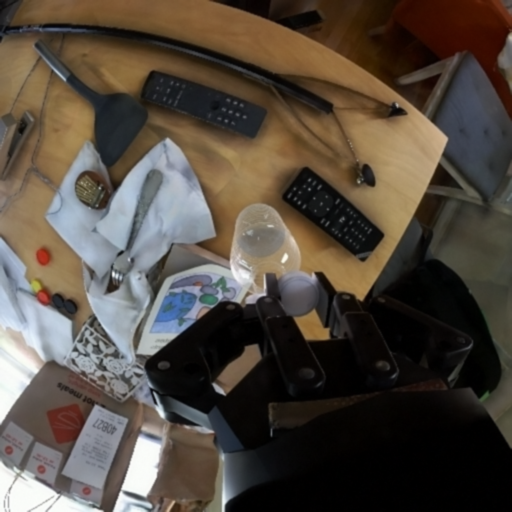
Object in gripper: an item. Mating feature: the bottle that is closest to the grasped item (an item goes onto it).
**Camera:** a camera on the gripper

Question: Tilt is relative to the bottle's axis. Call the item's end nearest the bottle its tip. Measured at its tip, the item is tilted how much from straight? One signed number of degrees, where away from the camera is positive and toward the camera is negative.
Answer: +8°

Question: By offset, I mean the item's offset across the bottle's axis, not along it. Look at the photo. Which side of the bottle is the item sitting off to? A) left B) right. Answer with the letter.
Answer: B

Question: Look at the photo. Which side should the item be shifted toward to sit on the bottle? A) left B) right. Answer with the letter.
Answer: A

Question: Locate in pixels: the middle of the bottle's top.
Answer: (268, 278)

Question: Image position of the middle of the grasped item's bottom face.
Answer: (294, 291)

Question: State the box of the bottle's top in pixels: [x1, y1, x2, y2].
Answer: [250, 261, 286, 294]

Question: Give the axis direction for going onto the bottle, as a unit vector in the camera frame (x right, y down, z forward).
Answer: [-0.03, -0.33, 0.94]

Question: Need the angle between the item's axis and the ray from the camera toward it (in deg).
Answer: 22°

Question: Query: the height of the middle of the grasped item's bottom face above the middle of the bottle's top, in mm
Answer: 28 mm

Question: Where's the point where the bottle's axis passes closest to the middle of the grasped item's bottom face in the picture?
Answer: (271, 296)

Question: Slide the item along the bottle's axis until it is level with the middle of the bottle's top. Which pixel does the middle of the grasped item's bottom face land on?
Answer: (288, 274)
